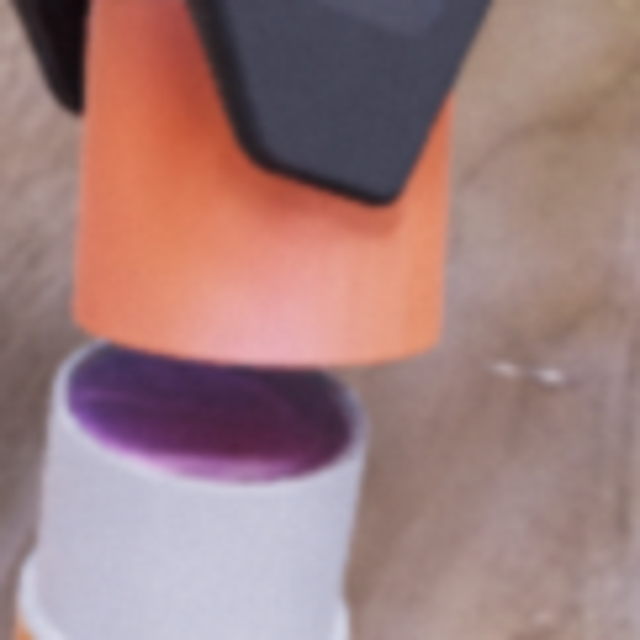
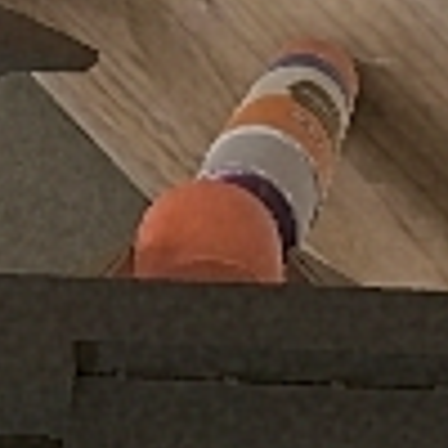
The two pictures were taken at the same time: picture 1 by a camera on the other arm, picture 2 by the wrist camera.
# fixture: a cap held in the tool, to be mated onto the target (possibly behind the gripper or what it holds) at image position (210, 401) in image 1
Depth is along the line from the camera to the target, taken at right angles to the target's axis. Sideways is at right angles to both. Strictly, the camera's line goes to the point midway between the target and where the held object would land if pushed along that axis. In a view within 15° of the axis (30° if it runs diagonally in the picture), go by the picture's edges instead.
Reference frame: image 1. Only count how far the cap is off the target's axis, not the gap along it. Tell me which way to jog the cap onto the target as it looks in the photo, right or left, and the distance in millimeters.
Left, 2 millimeters
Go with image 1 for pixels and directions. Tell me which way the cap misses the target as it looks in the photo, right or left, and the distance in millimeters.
Right, 2 millimeters
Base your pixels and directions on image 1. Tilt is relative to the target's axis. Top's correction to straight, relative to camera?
15° toward the camera.
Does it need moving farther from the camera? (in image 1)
Yes.
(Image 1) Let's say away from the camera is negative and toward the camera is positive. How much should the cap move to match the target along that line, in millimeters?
-3 mm
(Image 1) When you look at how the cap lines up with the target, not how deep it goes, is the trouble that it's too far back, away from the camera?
No
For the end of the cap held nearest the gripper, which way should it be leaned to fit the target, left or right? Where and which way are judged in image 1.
right
